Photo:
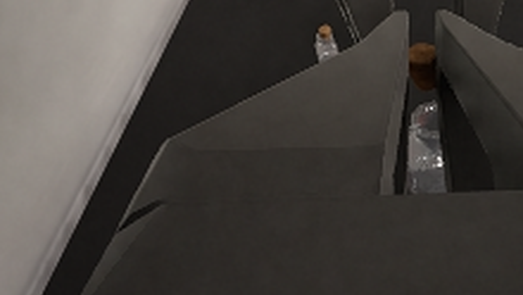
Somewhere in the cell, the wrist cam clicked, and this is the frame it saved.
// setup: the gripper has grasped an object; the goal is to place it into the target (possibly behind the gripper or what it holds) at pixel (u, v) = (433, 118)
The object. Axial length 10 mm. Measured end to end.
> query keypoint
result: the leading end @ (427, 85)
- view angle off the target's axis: 40°
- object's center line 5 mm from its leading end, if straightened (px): (426, 70)
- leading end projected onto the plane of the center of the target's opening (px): (427, 96)
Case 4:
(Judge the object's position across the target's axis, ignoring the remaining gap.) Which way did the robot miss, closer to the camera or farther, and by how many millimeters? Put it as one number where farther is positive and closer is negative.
+6.5 mm
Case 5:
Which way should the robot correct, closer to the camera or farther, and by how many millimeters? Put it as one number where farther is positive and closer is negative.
-6.5 mm
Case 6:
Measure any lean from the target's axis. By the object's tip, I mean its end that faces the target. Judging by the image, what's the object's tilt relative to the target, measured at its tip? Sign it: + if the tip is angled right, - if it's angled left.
7°
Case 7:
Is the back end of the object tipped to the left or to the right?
left
